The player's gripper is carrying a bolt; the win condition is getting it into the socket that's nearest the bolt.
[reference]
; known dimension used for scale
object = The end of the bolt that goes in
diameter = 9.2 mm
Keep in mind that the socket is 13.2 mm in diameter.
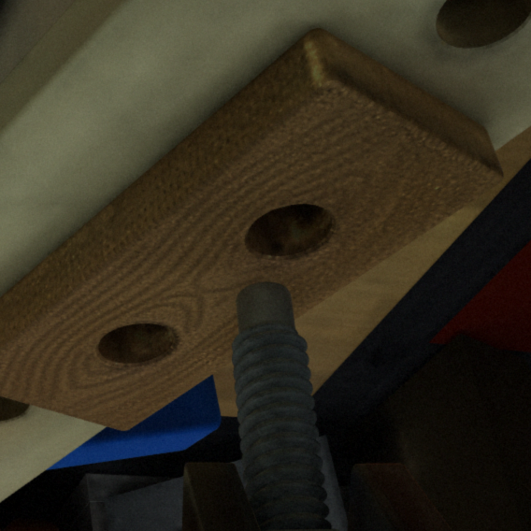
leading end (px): (262, 295)
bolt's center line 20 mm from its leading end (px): (275, 409)
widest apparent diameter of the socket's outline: 87 px
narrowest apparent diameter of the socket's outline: 49 px
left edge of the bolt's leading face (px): (235, 300)
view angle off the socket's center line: 55°
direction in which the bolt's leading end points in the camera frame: [-0.01, -0.85, 0.53]
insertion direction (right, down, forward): [-0.11, -0.84, 0.53]
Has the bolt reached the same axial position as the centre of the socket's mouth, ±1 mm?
no
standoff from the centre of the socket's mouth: 7.8 mm
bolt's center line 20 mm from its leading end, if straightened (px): (289, 409)
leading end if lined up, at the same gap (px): (300, 274)
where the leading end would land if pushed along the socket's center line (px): (253, 254)
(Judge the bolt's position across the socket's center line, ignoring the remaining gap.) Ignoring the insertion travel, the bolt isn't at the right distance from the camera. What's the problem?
It's too far from the camera.
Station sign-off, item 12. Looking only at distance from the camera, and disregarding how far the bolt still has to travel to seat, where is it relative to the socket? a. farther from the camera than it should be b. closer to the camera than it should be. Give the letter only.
a
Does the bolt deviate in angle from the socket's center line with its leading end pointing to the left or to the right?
right
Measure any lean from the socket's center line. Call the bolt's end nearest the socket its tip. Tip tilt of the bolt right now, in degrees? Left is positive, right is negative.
-5°
